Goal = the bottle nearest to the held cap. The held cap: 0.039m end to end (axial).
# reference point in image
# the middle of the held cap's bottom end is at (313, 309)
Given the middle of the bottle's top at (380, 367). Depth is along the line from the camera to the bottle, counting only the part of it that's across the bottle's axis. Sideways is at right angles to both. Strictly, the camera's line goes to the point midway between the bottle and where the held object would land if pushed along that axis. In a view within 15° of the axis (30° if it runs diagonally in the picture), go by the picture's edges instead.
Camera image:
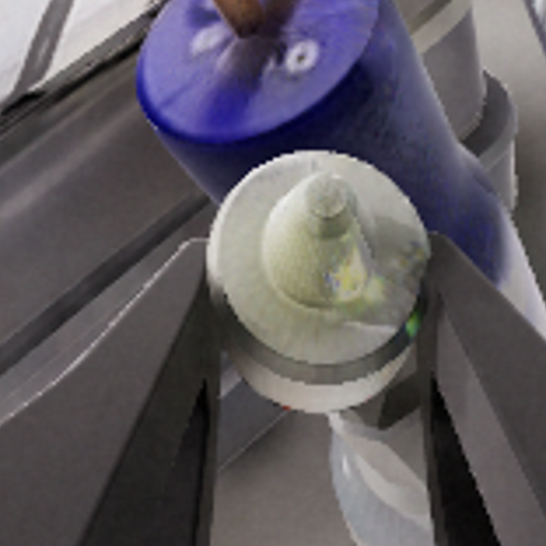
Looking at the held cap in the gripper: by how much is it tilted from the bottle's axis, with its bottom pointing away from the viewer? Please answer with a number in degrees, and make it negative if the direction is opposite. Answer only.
25.1
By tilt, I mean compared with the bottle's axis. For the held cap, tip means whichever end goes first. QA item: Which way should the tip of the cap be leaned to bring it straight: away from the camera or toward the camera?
The tip should be leaned 25.1° toward the camera.
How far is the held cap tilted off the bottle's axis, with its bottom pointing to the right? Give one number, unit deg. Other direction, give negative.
-9.9
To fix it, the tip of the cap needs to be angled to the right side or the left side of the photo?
It needs to be angled to the right side.
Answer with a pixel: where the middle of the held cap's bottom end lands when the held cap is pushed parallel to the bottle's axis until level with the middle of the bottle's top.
(364, 366)
